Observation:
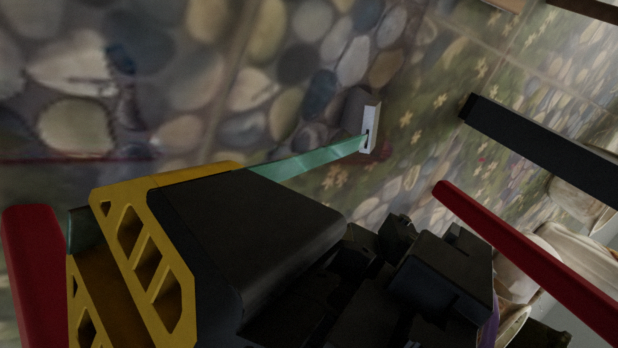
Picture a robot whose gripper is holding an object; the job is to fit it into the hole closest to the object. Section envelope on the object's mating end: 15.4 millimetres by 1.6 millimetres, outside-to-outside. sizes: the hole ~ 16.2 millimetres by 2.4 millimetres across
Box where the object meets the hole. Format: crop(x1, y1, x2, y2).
crop(310, 110, 410, 210)
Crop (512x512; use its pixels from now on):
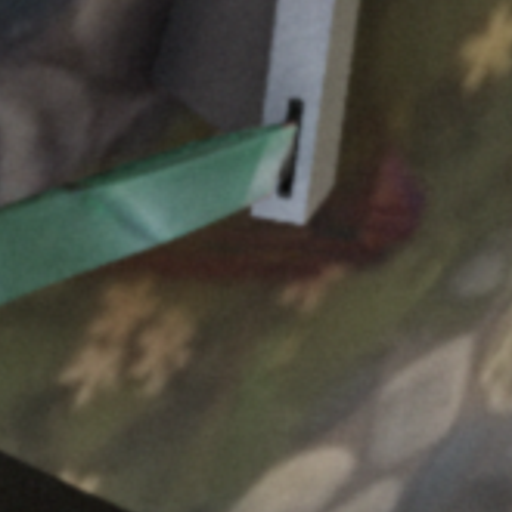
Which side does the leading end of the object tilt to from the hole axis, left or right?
right
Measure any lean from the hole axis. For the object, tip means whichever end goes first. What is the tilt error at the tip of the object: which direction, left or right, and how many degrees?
Right, 4.7°
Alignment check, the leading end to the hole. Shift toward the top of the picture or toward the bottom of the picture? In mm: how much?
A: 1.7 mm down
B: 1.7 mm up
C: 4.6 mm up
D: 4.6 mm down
B
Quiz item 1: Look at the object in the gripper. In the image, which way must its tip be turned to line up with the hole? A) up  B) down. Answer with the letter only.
A
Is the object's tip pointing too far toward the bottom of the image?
Yes
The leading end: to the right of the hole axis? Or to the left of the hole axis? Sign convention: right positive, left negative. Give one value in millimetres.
-1.4
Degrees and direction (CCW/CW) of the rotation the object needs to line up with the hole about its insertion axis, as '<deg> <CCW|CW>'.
11.9 CCW
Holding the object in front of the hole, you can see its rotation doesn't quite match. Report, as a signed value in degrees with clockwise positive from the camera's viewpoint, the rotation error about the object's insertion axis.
+11.9 degrees
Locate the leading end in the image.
(280, 158)
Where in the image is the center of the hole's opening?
(290, 148)
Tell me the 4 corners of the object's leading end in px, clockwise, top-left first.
(291, 118), (299, 121), (269, 198), (262, 195)
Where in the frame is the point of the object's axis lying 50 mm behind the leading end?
(193, 186)
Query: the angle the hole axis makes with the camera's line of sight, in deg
17.4 degrees
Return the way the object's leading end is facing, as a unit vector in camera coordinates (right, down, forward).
[0.40, -0.16, 0.90]
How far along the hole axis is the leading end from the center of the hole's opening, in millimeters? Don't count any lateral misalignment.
1.3 mm
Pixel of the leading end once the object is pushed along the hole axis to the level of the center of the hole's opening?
(282, 157)
